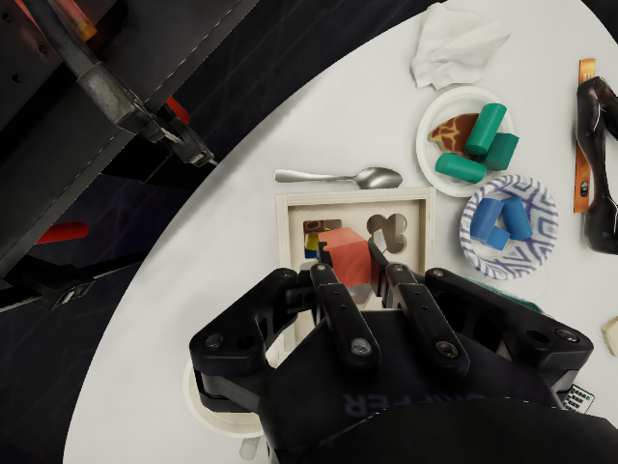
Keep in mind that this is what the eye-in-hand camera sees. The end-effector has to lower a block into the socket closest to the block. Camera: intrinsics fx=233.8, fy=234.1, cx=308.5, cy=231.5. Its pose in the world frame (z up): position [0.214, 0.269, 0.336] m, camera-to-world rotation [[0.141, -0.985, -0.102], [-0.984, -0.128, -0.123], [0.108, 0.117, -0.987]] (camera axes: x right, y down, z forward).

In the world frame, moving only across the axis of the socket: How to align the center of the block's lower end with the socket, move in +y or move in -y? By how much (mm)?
12.8 mm +y

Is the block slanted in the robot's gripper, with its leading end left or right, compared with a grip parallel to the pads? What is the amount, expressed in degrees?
0.5° right

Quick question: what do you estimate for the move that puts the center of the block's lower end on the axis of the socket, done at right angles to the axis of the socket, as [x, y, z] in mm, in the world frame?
[3.3, 12.8, 0.0]

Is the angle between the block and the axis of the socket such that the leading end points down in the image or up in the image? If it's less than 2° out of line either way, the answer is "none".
up

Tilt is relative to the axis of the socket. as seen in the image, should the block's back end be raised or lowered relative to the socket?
it should be raised.

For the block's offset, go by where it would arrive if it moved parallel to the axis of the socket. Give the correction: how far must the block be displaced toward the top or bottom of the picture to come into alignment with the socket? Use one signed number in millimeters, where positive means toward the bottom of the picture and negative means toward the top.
-5.1 mm

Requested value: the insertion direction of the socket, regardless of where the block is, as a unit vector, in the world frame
[0.00, 0.00, -1.00]

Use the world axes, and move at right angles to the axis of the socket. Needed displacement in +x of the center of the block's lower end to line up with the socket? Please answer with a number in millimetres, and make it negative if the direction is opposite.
3.3

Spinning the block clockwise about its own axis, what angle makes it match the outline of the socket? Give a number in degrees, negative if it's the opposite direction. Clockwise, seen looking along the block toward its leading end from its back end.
10.7

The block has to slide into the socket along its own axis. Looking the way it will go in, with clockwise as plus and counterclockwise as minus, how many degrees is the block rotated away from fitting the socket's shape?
-10.7°

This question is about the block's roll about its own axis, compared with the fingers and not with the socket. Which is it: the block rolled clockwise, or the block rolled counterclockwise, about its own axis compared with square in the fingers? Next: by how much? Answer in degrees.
13.3° counterclockwise

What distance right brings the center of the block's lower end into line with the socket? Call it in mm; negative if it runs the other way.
-12.2

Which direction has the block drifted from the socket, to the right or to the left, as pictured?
It has drifted to the right.

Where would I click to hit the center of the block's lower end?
(336, 245)

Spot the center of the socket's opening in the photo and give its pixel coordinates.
(323, 239)

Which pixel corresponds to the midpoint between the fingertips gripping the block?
(344, 253)

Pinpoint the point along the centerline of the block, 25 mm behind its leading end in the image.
(341, 252)

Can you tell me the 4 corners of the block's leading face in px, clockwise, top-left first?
(317, 233), (349, 226), (355, 256), (324, 263)

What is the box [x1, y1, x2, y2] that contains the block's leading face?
[317, 226, 355, 263]

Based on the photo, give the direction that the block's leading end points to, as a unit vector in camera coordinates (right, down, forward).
[-0.01, -0.16, 0.99]

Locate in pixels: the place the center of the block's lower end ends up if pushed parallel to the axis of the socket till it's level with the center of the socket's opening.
(336, 244)

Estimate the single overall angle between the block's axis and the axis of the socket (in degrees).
6.0
